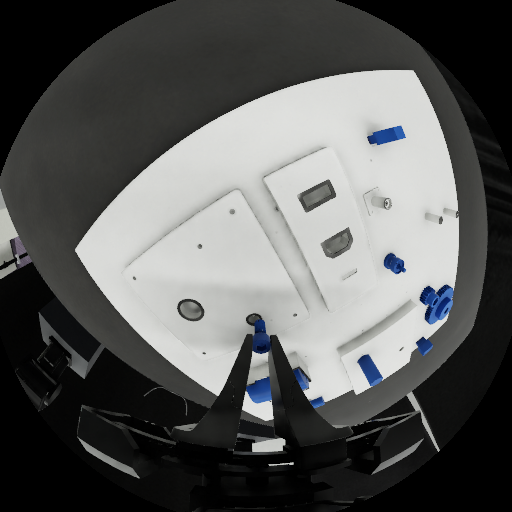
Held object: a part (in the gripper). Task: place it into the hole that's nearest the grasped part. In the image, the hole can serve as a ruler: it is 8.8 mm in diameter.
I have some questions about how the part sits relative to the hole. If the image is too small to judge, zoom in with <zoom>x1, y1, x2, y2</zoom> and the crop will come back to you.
<zoom>200, 280, 300, 380</zoom>
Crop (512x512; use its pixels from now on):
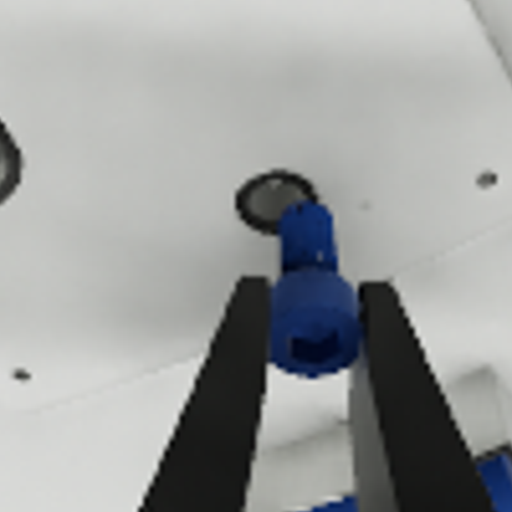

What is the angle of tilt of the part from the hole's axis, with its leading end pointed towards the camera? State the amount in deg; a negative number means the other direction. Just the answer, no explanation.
-7.8
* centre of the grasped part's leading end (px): [305, 221]
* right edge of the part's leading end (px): [333, 218]
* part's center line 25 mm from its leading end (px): [314, 325]
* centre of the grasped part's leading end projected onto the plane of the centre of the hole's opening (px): [305, 217]
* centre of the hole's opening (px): [277, 204]

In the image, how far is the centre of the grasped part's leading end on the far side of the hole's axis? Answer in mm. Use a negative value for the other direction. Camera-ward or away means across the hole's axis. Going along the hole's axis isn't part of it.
3.2

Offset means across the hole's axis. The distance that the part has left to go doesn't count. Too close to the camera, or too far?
Too far.
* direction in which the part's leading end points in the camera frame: [-0.03, -0.23, 0.97]
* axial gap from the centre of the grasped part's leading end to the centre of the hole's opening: 0.8 mm

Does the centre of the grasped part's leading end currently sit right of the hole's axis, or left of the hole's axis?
right

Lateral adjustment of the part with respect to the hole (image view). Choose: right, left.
Left
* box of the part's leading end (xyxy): [278, 198, 333, 242]
